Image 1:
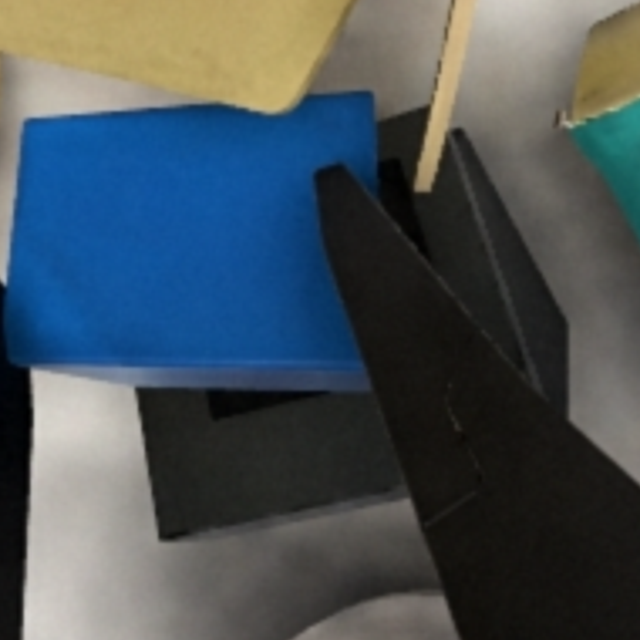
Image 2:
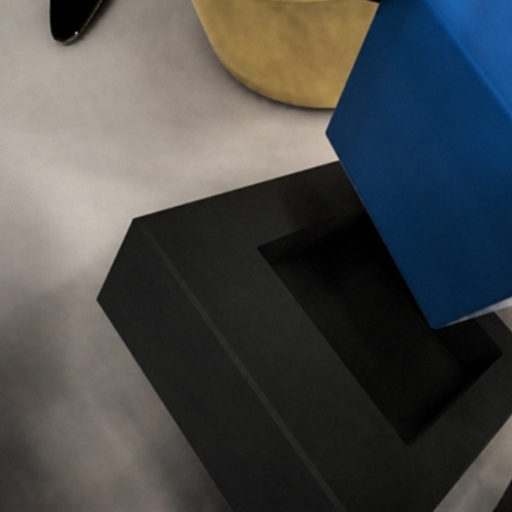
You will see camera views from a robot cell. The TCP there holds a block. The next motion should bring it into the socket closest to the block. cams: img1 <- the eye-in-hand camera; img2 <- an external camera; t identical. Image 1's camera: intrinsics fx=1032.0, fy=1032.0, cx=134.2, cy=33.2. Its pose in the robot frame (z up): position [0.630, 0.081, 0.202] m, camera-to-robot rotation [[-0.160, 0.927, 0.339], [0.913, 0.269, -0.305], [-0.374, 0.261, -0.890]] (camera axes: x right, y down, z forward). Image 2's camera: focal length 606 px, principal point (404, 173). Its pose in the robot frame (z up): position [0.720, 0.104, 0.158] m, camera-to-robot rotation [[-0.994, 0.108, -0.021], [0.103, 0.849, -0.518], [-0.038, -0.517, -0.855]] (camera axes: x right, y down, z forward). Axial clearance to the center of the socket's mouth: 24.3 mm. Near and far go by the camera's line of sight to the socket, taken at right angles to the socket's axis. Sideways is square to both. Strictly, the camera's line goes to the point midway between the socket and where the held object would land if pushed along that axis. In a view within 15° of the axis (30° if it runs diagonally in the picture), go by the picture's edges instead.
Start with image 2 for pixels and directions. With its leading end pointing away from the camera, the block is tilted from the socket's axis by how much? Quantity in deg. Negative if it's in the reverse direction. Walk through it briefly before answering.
Leading end at (446, 215)
10 mm back along its center line: (482, 177)
If it were straight, that would be at (481, 175)
The difference has a component of 0.8 px closer to the camera
At about 3.0 px/mm, that's 0.8 / 3.0 = 0.3 mm
Its back end leans asin(0.3 / 10) = 2° that way, so its leading end points farther from the camera
Answer: 2

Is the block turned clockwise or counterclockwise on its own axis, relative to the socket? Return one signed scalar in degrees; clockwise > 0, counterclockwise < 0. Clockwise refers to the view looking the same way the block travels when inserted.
14

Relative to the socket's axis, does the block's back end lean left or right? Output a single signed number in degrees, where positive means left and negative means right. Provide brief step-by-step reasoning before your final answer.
Leading end at (446, 215)
10 mm back along its center line: (482, 177)
If it were straight, that would be at (481, 175)
The difference has a component of 1.6 px right
At about 6.39 px/mm, that's 1.6 / 6.39 = 0.3 mm
Its back end leans asin(0.3 / 10) = 2° that way, so its leading end points left
Answer: -2

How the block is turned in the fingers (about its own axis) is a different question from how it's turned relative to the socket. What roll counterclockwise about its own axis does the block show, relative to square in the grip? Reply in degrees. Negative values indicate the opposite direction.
-15

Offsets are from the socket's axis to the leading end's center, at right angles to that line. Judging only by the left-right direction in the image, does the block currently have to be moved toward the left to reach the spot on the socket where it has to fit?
No
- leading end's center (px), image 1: (247, 272)
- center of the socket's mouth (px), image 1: (306, 286)
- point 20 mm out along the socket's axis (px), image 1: (270, 261)
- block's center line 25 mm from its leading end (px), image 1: (191, 234)
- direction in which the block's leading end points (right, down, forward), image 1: [0.38, 0.39, 0.84]
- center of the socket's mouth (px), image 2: (388, 303)
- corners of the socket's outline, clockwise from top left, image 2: (255, 247), (373, 200), (503, 353), (409, 449)
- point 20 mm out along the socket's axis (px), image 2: (447, 240)
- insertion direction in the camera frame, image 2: [-0.52, 0.66, 0.54]
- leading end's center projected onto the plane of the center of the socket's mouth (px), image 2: (373, 296)
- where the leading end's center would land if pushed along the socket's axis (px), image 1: (293, 302)

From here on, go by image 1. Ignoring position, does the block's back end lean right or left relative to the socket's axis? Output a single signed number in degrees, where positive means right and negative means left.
2

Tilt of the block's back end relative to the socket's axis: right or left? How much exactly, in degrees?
right, 2 degrees

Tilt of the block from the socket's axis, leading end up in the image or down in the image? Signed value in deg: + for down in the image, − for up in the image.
-1

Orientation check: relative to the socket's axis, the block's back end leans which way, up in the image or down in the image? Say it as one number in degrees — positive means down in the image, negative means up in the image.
1
